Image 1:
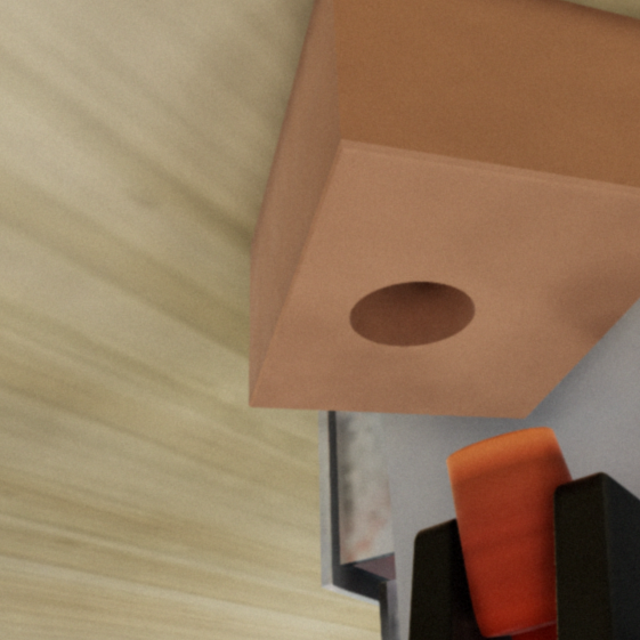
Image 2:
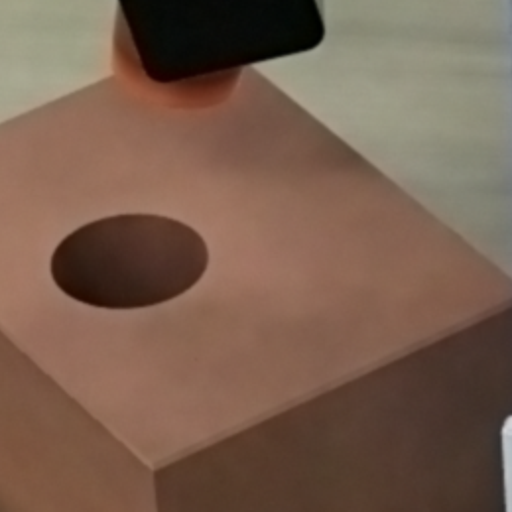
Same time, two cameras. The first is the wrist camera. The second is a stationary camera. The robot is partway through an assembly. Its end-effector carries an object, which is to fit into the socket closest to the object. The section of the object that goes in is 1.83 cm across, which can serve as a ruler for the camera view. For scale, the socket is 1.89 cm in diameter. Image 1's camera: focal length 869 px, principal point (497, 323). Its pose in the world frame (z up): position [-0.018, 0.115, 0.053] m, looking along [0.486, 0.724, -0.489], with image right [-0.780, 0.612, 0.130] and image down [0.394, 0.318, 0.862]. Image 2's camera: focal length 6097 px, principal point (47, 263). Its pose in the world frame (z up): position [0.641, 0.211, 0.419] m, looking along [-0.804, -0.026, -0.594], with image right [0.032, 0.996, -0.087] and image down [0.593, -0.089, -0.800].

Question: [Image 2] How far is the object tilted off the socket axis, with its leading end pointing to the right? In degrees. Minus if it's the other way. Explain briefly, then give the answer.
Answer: Leading end at (173, 72)
10 mm back along its center line: (189, 3)
If it were straight, that would be at (167, 2)
The difference has a component of 21.8 px to the right
At about 8.52 px/mm, that's 21.8 / 8.52 = 2.6 mm
Its back end leans asin(2.6 / 10) = 15° that way, so its leading end points to the left
Final answer: -15

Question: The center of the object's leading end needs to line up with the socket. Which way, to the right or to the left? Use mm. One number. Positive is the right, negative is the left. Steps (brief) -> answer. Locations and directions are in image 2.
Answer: Leading end at (173, 72), socket at (129, 260)
Gap along the axis ≈ 21.7 mm
Pushed straight in, it lands at (187, 219)
Its miss has a component of 61.6 px to the right
Scale that way ≈ 8.34 px/mm
Offset = 61.6 / 8.34 = 7.4 mm
Final answer: -7.4

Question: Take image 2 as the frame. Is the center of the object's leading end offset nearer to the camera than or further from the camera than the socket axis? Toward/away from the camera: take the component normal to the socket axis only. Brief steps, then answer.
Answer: Image 2: leading end at (173, 72), socket at (129, 260)
Image 1: leading end at (499, 443), socket at (412, 315)
Let g be the gap along the axis, d the offset away from image 2's camera, and s the offset to the right in image 2
s ≈ 7.4 mm
In image 2 it looks 21.7 mm out along the axis: 0.8 g + 0.59 d = 21.7
In image 1 it looks 19.1 mm out along the axis: 0.86 g - 0.33 d + 0.38 s = 19.1
Solving: g = 21.7 mm, d = 7.3 mm
Final answer: further
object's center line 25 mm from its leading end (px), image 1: (550, 624)
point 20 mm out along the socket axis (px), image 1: (424, 438)
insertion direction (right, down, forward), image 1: [-0.13, -0.86, 0.49]
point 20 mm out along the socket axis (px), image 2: (116, 124)
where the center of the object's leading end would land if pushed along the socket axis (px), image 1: (480, 312)

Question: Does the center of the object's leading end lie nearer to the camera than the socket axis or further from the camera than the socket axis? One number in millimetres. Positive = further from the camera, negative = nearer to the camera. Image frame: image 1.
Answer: 1.3
